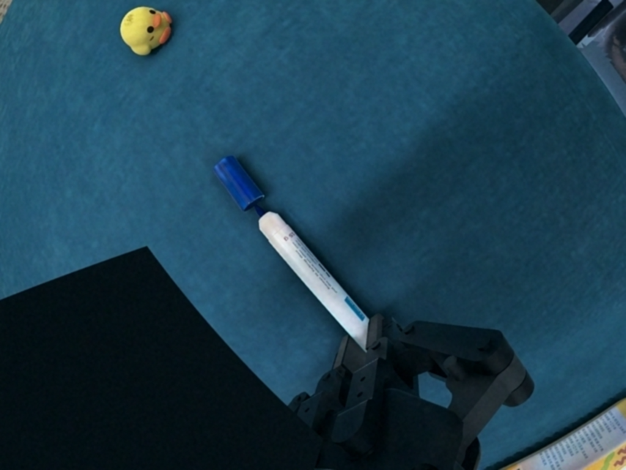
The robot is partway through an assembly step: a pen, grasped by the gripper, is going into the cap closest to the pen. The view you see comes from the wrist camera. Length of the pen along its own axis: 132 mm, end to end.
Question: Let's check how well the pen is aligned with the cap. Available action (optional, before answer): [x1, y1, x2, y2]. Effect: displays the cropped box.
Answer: [210, 170, 310, 270]
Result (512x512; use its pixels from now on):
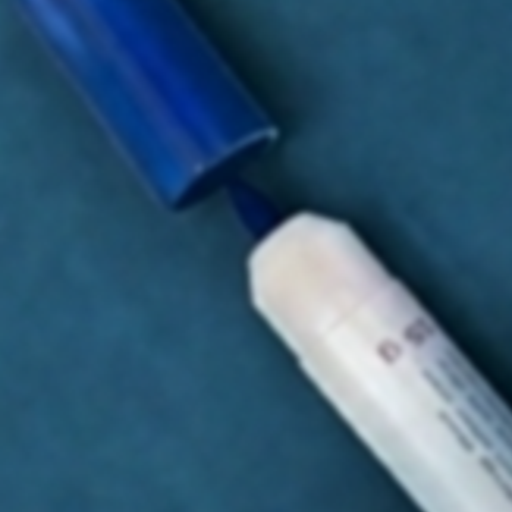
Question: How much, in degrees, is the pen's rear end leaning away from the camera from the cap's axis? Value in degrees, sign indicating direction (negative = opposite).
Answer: -1
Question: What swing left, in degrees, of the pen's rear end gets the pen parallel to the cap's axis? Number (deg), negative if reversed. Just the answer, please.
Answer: 3
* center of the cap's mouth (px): [222, 173]
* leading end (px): [231, 182]
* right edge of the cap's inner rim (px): [272, 135]
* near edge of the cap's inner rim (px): [214, 163]
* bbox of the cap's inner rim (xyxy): [171, 133, 272, 212]
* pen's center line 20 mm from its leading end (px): [347, 320]
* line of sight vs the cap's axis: 79°
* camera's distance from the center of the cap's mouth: 18.3 cm
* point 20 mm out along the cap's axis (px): [332, 318]
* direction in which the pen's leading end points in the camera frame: [-0.65, -0.76, 0.02]
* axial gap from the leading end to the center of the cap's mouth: 1 mm
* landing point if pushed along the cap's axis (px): [225, 174]
